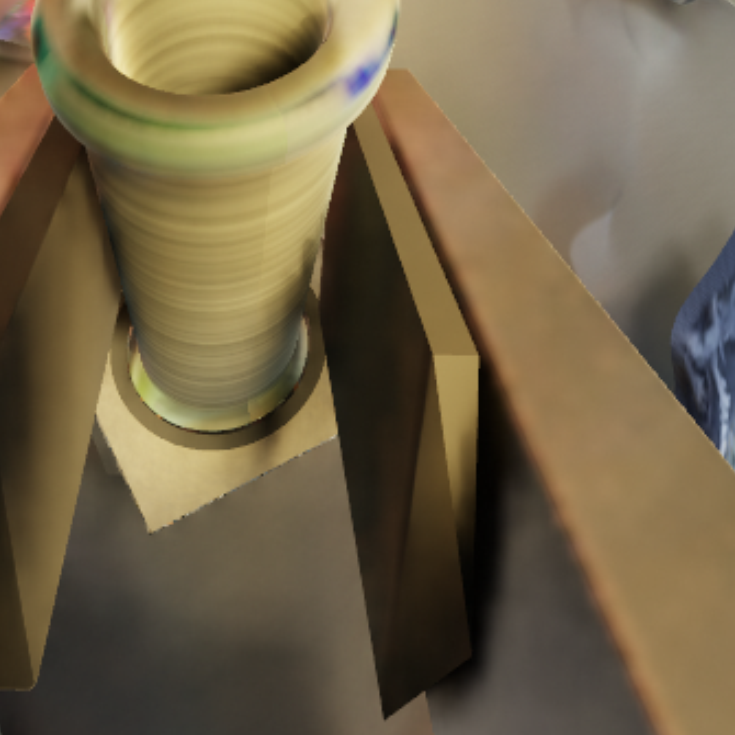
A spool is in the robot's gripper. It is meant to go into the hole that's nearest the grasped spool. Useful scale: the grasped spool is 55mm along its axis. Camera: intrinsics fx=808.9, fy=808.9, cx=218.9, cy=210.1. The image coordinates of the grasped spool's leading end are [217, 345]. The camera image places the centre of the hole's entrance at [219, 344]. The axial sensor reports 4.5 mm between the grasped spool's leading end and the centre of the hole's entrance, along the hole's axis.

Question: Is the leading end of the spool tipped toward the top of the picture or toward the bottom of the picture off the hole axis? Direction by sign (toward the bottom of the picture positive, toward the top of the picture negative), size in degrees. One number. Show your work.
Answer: Leading end at [217, 345]
50 mm back along its center line: [194, 82]
If it were straight, that would be at [274, 347]
The difference has a component of 271.3 px toward the top of the picture
At about 17.78 px/mm, that's 271.3 / 17.78 = 15.3 mm
Its rear end leans asin(15.3 / 50) = 18° that way, so its leading end points toward the bottom of the picture
Final answer: +18
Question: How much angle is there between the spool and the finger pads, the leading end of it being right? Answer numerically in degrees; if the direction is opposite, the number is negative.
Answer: +1
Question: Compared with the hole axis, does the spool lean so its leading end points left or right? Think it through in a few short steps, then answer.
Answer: Leading end at [217, 345]
50 mm back along its center line: [194, 82]
If it were straight, that would be at [274, 347]
The difference has a component of 74.8 px left
At about 17.98 px/mm, that's 74.8 / 17.98 = 4.2 mm
Its rear end leans asin(4.2 / 50) = 5° that way, so its leading end points right
Final answer: right
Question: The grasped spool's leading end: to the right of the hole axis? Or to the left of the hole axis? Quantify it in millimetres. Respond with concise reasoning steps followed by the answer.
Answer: Leading end at [217, 345], hole at [219, 344]
Gap along the axis ≈ 4.5 mm
Pushed straight in, it lands at [215, 345]
Its miss has a component of 4.0 px left
Scale that way ≈ 8.39 px/mm
Offset = 4.0 / 8.39 = 0.5 mm
Final answer: 0.5 mm left
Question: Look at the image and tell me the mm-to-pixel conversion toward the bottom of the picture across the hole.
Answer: 8.5
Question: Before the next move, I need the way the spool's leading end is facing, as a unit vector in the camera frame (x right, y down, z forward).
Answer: [0.03, 0.46, 0.89]
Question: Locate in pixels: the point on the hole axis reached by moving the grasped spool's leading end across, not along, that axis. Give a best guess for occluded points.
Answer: [222, 344]
